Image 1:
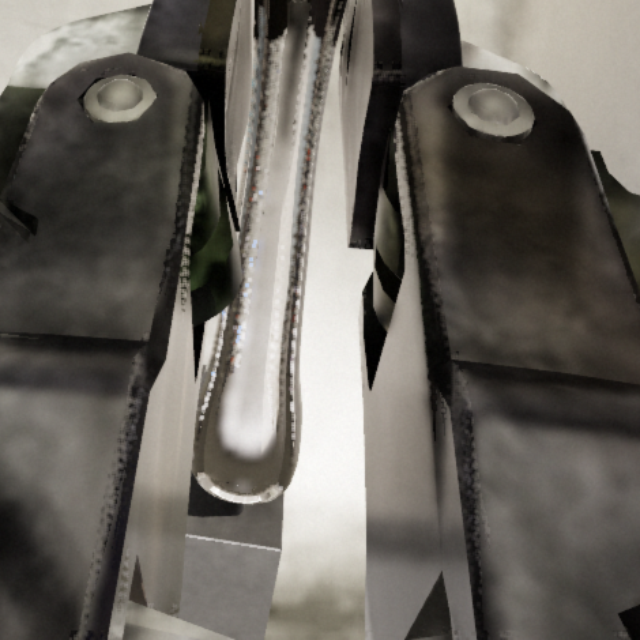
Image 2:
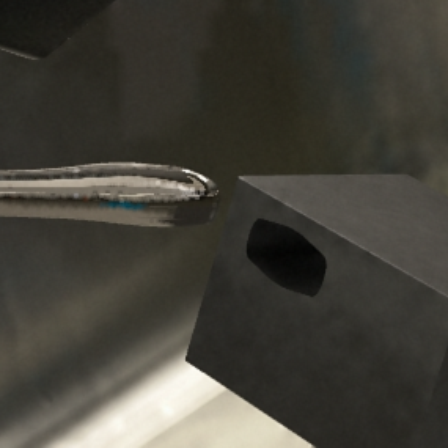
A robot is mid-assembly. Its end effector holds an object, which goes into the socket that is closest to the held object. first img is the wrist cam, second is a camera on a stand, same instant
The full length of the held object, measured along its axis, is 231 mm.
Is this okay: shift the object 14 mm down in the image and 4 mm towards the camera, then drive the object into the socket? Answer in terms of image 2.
Yes. It's already straight, so go ahead.
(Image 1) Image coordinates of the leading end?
[238, 487]
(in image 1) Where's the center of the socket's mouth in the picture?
[193, 487]
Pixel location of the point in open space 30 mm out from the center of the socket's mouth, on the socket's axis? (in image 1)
[200, 402]
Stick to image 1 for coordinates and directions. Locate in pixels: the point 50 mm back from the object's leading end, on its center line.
[260, 314]
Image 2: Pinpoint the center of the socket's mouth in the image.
[285, 257]
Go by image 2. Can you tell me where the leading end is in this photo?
[206, 194]
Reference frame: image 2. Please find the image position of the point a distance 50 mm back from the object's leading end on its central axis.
[32, 193]
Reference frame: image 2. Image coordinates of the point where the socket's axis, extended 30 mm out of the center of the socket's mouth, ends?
[189, 262]
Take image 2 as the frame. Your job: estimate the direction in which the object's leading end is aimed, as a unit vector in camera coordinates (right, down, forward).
[0.68, 0.02, 0.73]
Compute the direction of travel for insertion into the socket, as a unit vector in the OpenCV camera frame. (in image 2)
[0.69, 0.00, 0.73]
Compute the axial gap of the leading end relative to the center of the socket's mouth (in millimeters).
20 mm
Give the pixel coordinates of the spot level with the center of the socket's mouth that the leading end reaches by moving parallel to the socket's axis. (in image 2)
[269, 193]
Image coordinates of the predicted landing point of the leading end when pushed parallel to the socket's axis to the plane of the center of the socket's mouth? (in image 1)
[231, 543]
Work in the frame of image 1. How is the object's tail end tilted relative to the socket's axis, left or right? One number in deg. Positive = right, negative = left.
0
